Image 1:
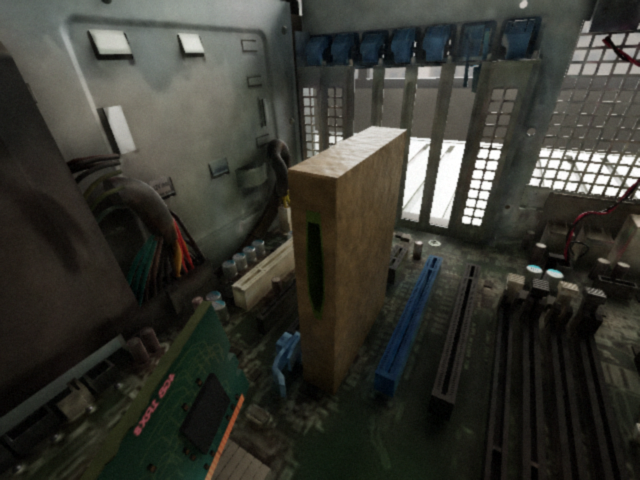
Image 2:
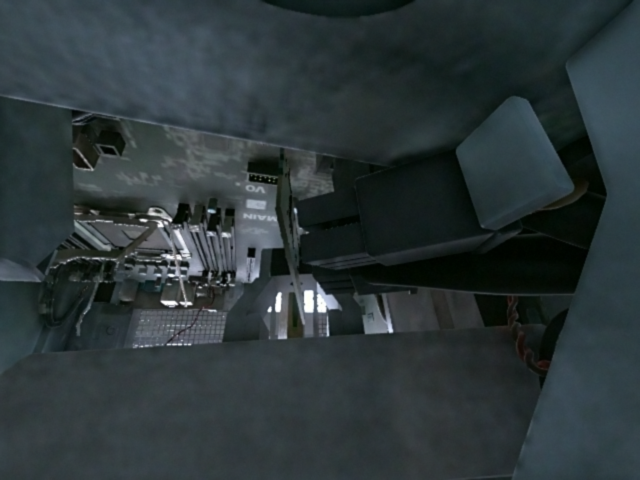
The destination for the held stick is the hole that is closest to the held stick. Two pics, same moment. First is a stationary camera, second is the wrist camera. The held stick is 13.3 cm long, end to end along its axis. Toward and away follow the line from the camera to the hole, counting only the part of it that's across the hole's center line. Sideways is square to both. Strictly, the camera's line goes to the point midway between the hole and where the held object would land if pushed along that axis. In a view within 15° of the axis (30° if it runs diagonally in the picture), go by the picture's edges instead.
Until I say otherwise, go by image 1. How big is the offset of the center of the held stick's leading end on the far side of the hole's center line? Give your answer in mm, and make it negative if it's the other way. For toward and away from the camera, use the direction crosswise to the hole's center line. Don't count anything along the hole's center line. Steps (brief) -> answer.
Image 1: leading end at (230, 349), hole at (315, 271)
Image 2: leading end at (304, 303), hole at (295, 307)
Let g be the gap along the axis, d the offset away from image 1's camera, and s the offset to the right in image 1
s ≈ -1.9 mm
In image 1 it looks 23.4 mm out along the axis: 0.74 g + 0.67 d + 0.01 s = 23.4
In image 2 it looks 6.8 mm out along the axis: 0.25 g + 0.95 d - 0.19 s = 6.8
Solving: g = 33.5 mm, d = -2.0 mm
=> -2.0
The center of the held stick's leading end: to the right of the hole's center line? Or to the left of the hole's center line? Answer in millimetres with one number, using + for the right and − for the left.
-1.9
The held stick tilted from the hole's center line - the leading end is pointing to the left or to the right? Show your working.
Leading end at (230, 349)
10 mm back along its center line: (204, 399)
If it were straight, that would be at (190, 390)
The difference has a component of 16.7 px to the right
At about 5.58 px/mm, that's 16.7 / 5.58 = 3.0 mm
Its back end leans asin(3.0 / 10) = 17° that way, so its leading end points to the left
=> Left
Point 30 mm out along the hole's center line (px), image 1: (244, 347)
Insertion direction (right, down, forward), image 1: [0.50, -0.47, 0.73]
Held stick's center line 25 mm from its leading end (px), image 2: (301, 292)
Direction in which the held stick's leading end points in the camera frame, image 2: [0.01, 0.53, 0.85]
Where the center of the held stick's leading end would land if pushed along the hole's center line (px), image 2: (295, 311)
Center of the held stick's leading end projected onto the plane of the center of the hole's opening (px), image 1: (313, 263)
